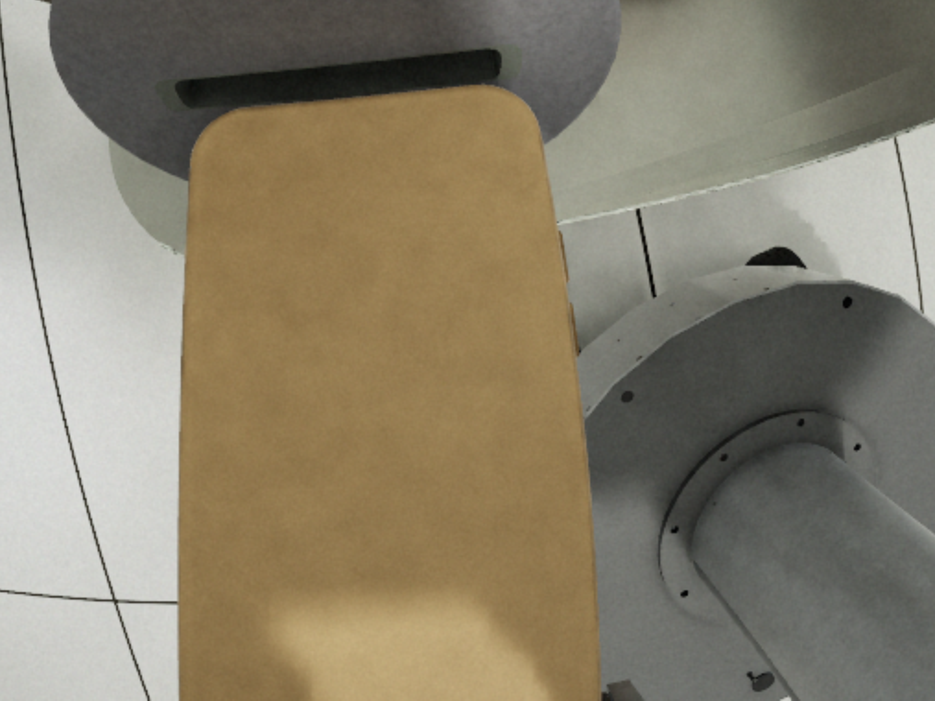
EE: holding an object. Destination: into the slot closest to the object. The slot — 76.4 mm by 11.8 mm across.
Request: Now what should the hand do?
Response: Tilt the object's rear end 6° closer to the camera, pivoting on its leading end. Move the object 5.6 mm left and 2.7 mm farther from the camera. Then push it straight in.
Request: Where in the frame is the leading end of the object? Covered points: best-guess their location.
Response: [361, 102]
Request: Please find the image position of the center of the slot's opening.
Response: [335, 80]
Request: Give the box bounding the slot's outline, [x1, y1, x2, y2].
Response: [170, 46, 501, 108]
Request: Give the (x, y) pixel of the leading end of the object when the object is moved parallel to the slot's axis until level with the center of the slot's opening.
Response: [360, 73]
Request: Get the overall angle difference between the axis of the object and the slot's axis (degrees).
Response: 7°
